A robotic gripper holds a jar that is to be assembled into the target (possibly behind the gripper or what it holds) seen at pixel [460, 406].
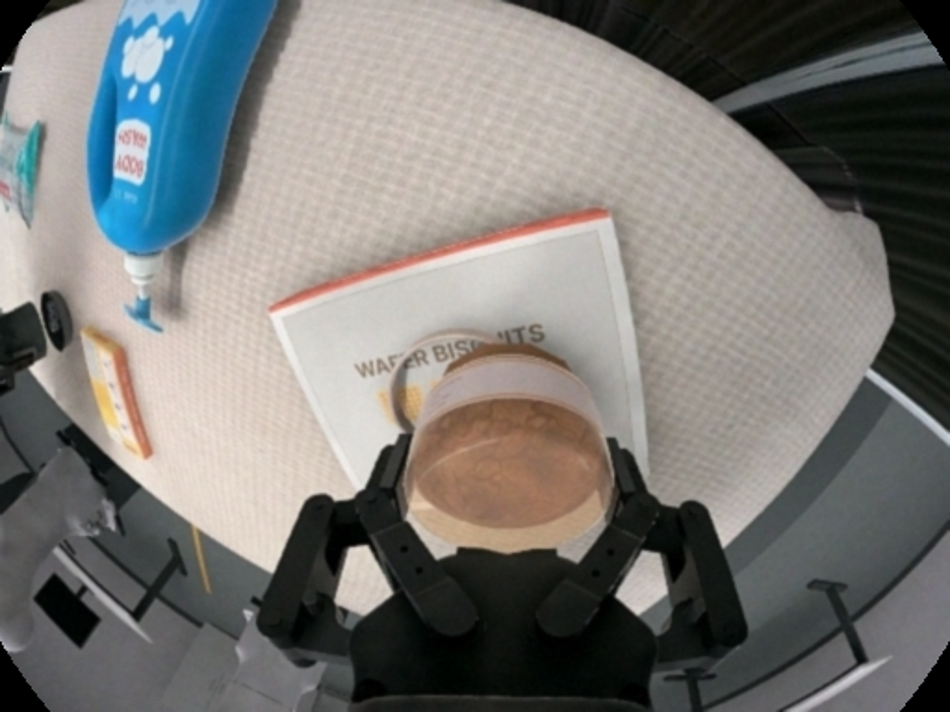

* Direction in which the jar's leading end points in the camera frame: [0.06, -0.53, 0.84]
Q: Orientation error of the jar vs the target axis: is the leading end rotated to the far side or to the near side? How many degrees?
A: Near side, 7 degrees
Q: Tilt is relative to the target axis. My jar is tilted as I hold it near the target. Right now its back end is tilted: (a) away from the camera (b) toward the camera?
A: a
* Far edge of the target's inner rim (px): (452, 460)
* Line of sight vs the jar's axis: 40 degrees
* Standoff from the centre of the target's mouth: 8.9 mm
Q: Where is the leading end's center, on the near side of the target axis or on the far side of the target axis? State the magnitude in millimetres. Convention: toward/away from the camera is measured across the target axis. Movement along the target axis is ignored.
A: Near side, 10.5 mm
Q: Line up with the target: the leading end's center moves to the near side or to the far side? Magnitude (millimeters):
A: Far side, 10.5 mm
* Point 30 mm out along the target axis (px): (450, 439)
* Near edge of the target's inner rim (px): (470, 340)
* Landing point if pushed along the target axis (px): (508, 398)
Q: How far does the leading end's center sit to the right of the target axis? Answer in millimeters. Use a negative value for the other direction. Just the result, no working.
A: 24.5
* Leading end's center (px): (508, 407)
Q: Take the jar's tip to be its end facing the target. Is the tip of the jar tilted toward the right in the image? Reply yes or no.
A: no
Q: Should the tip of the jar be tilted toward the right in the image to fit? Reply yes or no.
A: yes
